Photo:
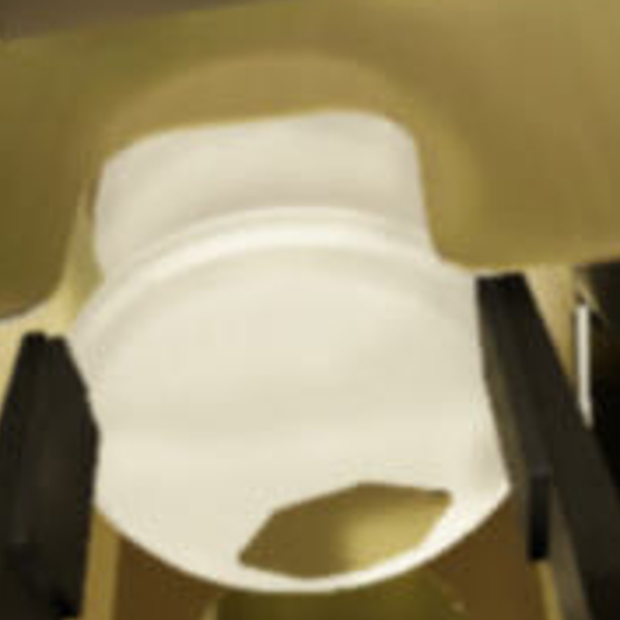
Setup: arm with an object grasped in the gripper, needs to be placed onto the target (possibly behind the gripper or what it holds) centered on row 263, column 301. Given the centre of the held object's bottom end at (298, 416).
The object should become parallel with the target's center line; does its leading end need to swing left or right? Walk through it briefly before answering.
Leading end at (298, 416)
10 mm back along its center line: (300, 453)
If it were straight, that would be at (298, 460)
The difference has a component of 1.7 px right
At about 5.55 px/mm, that's 1.7 / 5.55 = 0.3 mm
Its rear end leans asin(0.3 / 10) = 2° that way, so its leading end points left
Answer: right

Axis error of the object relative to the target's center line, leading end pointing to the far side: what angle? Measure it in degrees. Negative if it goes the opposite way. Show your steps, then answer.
If it were straight, the object would be seen about 53° from end-on
It's seen about 42° from end-on
Its rear end leans 53 - 42 = 11° to the near side, so its leading end points to the far side
Answer: 11
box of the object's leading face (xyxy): [58, 205, 536, 569]
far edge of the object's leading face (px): (299, 570)
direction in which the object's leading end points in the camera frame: [-0.05, -0.52, 0.85]
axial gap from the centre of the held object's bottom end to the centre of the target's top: 41.6 mm
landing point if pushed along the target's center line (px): (299, 263)
